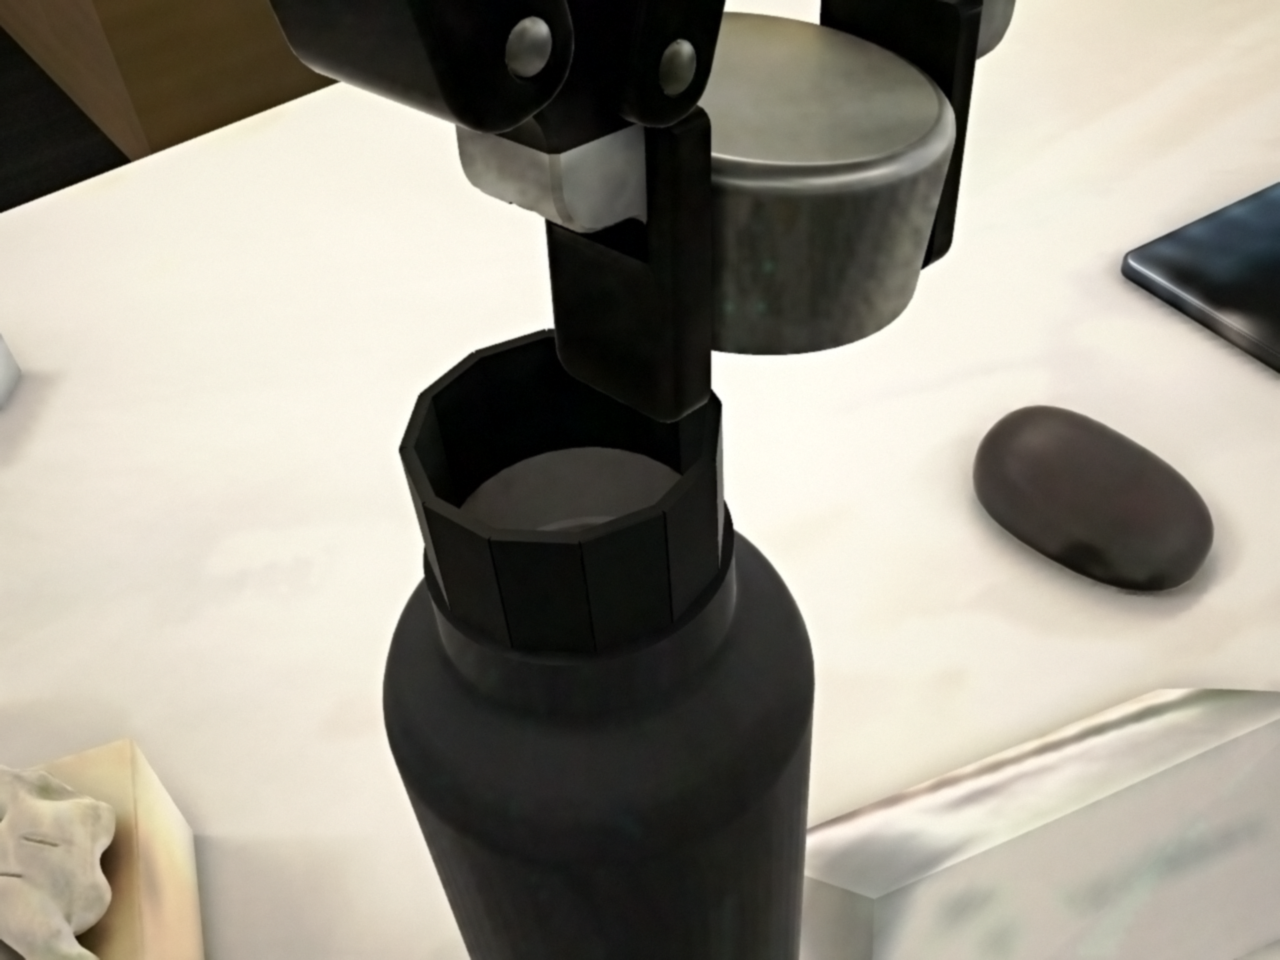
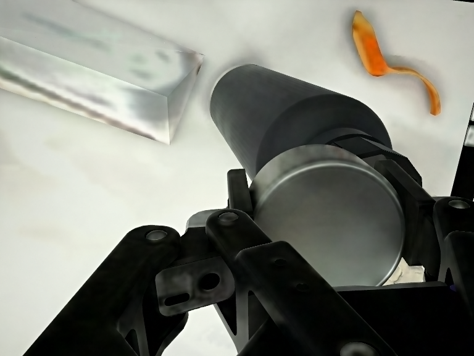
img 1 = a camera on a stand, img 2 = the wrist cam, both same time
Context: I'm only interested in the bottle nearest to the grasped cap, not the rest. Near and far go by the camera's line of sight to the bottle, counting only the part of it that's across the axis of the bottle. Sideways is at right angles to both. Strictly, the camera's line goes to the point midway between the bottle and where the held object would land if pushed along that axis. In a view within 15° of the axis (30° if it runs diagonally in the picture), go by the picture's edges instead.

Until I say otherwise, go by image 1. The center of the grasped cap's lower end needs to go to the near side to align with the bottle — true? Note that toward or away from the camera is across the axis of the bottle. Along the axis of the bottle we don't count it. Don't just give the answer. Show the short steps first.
Image 1: leading end at (733,250), bottle at (561,424)
Image 2: leading end at (313,213), bottle at (373,203)
Let g be the gap along the axis, d the offset away from image 1's camera, and s the offset to the right in image 1
s ≈ 25.3 mm
In image 1 it looks 20.0 mm out along the axis: 0.75 g + 0.66 d - 0.07 s = 20.0
In image 2 it looks 15.7 mm across the axis (down is positive): 1.0 d - 0.03 s = 15.7
Solving: g = 14.5 mm, d = 16.5 mm
Answer: yes
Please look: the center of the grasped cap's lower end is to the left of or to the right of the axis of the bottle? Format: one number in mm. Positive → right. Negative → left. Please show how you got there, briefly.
Leading end at (733,250), bottle at (561,424)
Gap along the axis ≈ 14.4 mm
Pushed straight on, it lands at (734,333)
Its miss has a component of 180.3 px right
Scale that way ≈ 7.14 px/mm
Offset = 180.3 / 7.14 = 25.3 mm
Answer: 25.3
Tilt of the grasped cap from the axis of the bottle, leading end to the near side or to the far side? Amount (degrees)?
4° to the near side
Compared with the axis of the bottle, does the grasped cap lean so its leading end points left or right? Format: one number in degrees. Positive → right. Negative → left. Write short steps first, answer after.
Leading end at (733,250)
20 mm back along its center line: (754,110)
If it were straight, that would be at (731,115)
The difference has a component of 24.9 px right
At about 8.0 px/mm, that's 24.9 / 8.0 = 3.1 mm
Its back end leans asin(3.1 / 20) = 9° that way, so its leading end points left
Answer: -9
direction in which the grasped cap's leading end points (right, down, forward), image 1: [-0.08, 0.75, 0.65]
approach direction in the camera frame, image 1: [0.07, 0.71, 0.70]
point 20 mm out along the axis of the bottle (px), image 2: (398,223)
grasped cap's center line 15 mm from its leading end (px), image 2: (321,228)
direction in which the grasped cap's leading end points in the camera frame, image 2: [-0.02, -0.26, 0.97]
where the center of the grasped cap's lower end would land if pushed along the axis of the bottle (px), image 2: (301,198)
